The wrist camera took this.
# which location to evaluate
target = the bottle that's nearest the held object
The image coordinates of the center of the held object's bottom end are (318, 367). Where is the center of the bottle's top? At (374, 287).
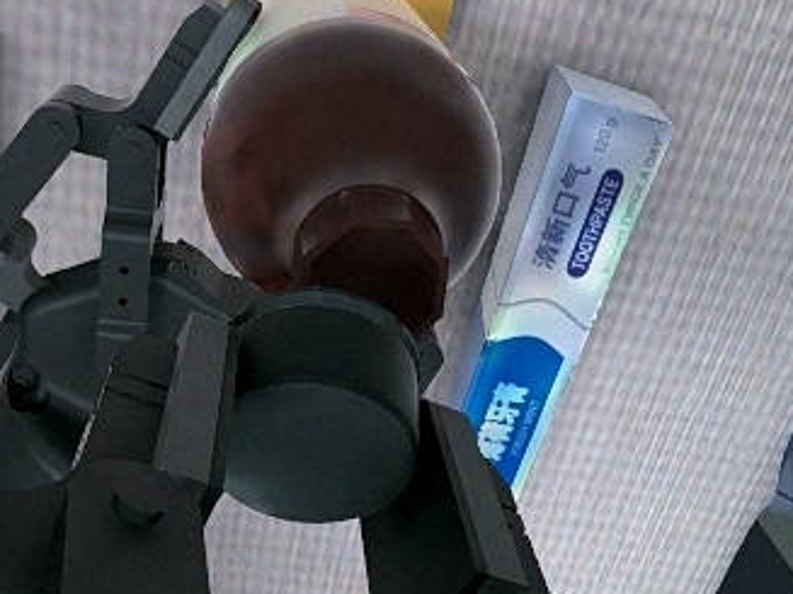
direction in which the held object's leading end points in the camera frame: [0.04, -0.65, 0.75]
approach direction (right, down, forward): [-0.08, -0.47, 0.88]
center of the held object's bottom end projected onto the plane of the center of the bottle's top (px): (316, 334)

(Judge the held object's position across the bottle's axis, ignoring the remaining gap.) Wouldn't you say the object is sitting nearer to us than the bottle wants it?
No

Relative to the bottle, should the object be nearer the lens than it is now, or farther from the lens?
Nearer

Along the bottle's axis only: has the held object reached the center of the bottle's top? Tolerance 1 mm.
no
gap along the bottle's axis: 10 mm

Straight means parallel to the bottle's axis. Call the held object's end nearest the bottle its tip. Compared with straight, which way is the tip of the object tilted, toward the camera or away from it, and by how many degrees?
Toward the camera, 12°

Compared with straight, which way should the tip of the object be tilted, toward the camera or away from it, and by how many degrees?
Away from the camera, 12°
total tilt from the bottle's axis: 14°
